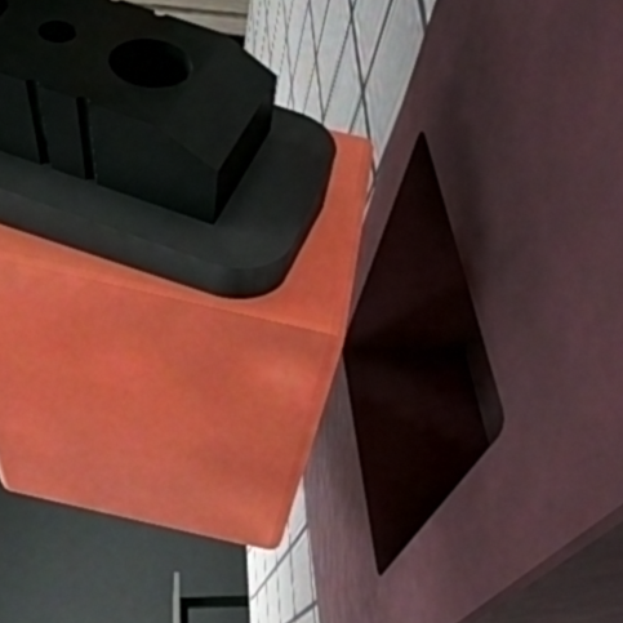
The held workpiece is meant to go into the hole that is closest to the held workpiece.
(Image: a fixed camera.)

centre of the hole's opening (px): [398, 374]
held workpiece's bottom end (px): [325, 354]
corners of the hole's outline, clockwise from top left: [422, 123], [507, 425], [378, 579], [341, 347]
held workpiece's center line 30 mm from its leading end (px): [77, 298]
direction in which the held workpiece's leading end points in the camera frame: [0.97, 0.22, 0.00]
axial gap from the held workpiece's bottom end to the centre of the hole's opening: 9.6 mm
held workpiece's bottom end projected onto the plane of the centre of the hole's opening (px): [403, 356]
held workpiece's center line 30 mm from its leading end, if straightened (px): [62, 349]

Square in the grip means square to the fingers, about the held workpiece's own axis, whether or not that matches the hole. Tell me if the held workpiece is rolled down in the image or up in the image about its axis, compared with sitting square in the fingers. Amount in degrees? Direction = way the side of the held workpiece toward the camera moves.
up, 7°

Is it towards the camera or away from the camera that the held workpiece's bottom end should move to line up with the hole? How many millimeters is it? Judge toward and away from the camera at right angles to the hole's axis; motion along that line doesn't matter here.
away, 1.7 mm

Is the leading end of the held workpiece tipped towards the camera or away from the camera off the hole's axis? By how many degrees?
towards, 10°

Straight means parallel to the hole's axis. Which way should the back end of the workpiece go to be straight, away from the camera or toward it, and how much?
Toward the camera, 10 degrees.

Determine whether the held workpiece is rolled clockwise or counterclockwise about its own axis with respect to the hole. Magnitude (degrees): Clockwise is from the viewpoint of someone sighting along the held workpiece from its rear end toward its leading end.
counterclockwise, 9°

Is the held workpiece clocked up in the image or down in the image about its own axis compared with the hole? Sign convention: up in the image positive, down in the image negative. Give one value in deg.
9
